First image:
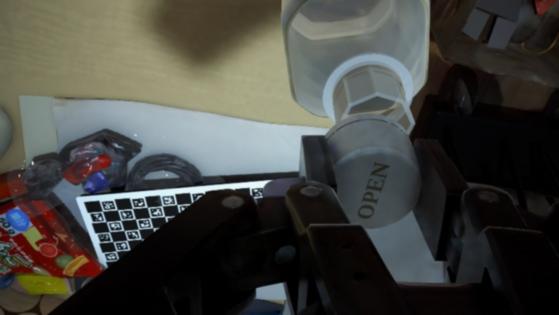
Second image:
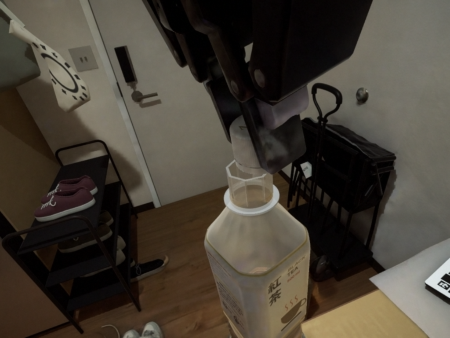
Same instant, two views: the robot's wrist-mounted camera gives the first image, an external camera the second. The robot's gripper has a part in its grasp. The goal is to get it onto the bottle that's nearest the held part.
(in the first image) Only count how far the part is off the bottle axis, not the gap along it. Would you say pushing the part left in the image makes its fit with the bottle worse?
Yes

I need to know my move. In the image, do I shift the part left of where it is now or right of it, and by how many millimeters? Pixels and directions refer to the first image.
Right of it, 6.0 mm

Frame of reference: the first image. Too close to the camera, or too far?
Too far.

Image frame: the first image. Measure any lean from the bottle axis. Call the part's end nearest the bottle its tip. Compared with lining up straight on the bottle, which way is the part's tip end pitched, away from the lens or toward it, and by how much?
Away from the lens, 6.8°
